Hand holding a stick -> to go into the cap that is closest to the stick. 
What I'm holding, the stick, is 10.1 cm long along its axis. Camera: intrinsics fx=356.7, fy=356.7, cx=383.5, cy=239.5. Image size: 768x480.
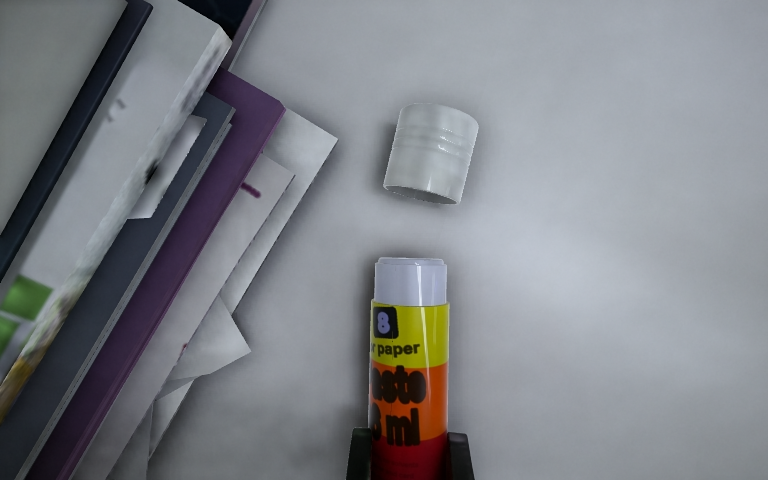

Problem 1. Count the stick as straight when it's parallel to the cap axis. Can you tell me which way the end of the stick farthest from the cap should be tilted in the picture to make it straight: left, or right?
Left
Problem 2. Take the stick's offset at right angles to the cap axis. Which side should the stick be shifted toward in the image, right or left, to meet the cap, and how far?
Left, 1.8 mm
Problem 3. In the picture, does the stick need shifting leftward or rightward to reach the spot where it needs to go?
It needs shifting leftward.
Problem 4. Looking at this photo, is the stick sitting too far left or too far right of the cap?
It's sitting too far right.
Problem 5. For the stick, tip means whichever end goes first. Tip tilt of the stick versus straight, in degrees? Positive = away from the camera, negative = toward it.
+2°
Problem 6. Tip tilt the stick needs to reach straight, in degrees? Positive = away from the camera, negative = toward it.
-2°
